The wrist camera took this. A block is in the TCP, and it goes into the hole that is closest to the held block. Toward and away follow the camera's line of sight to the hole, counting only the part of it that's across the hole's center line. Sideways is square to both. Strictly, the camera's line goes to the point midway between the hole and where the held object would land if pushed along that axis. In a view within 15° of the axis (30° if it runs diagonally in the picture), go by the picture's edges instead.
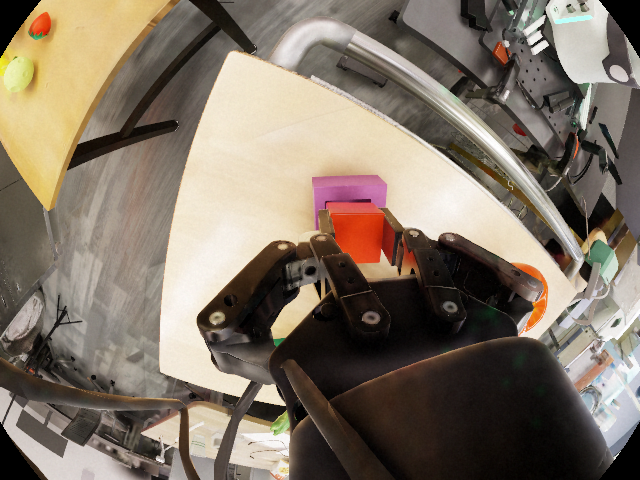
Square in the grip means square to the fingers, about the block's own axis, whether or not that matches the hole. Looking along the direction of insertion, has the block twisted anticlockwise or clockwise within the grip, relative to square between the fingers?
clockwise
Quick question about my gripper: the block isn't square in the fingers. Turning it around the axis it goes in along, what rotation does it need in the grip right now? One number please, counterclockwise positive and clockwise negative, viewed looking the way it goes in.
2°
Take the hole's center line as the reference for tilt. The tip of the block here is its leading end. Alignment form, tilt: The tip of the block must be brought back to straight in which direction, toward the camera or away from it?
The tip must be brought back 8° toward the camera.
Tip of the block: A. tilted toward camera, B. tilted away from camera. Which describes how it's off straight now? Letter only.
B
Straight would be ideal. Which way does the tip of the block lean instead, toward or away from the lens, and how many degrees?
Away from the lens, 8°
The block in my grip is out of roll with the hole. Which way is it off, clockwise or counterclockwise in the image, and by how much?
Clockwise, by 3°.
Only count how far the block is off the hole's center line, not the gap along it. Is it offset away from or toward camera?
Toward
